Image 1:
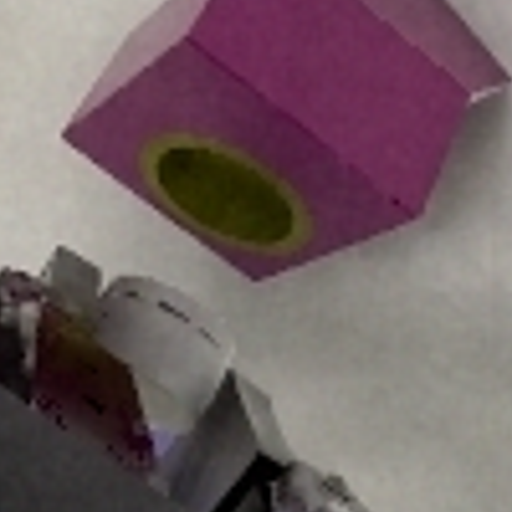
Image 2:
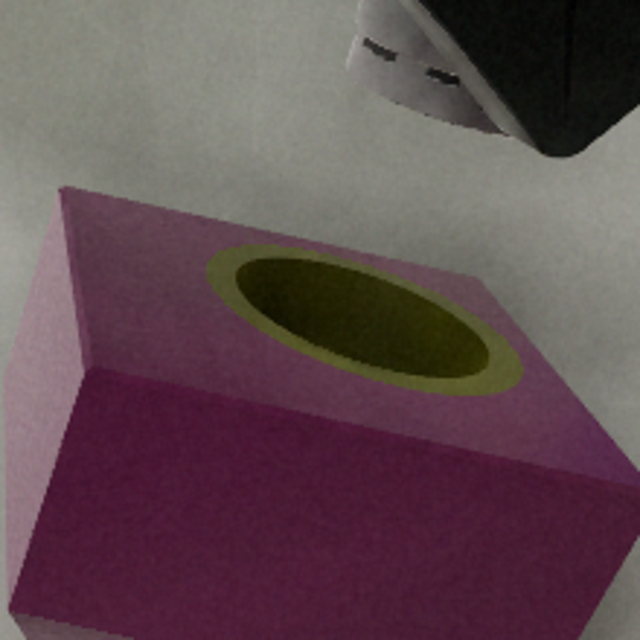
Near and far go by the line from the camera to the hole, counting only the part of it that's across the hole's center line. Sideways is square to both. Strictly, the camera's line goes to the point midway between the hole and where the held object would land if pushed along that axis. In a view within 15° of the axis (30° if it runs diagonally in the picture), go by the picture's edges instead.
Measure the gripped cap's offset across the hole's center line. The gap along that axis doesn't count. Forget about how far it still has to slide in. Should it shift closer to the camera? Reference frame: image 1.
Yes

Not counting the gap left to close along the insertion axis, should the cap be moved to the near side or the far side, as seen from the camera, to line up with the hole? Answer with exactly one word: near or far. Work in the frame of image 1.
near

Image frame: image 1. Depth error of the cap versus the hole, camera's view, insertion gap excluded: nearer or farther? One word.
farther

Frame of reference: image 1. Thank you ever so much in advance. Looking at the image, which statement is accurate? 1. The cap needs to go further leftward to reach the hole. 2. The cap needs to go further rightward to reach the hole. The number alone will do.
1

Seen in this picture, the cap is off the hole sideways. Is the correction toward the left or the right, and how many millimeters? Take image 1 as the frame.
Toward the left, 2 mm

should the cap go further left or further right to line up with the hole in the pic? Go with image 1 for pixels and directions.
further left
